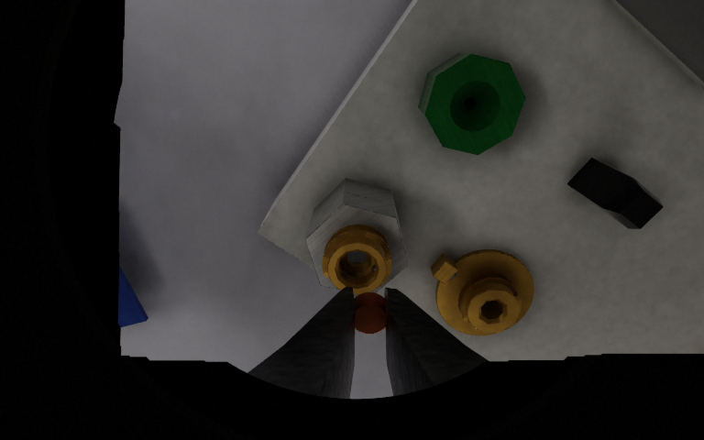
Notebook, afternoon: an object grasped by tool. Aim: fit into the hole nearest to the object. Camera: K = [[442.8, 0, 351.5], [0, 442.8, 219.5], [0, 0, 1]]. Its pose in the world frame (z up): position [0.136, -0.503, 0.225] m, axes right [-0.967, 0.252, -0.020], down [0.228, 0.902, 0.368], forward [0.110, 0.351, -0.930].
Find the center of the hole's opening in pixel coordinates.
[357, 269]
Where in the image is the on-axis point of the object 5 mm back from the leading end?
[369, 315]
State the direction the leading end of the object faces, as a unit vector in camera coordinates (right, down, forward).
[0.01, -0.35, 0.94]
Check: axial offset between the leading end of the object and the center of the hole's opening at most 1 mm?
No
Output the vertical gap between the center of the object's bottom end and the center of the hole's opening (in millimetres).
14 mm
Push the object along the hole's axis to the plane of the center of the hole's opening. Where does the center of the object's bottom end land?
[368, 283]
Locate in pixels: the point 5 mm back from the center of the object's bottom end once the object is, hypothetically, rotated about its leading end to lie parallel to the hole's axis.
[369, 316]
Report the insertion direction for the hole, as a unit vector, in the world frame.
[0.00, 0.00, -1.00]
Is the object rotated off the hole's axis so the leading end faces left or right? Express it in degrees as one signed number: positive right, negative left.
-1
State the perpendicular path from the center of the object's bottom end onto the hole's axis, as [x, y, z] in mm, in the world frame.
[2.5, -6.2, 0.0]
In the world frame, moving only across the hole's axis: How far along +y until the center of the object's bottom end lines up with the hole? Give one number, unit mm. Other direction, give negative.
-6
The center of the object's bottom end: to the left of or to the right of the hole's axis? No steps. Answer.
Right
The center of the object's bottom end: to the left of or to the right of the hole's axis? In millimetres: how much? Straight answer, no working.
Right, 4 mm
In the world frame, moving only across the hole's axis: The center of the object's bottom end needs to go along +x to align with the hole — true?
Yes
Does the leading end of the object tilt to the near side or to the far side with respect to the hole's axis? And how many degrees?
Far side, 1°
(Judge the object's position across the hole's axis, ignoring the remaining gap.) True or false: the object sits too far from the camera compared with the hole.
True
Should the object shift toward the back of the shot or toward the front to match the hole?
Toward the front
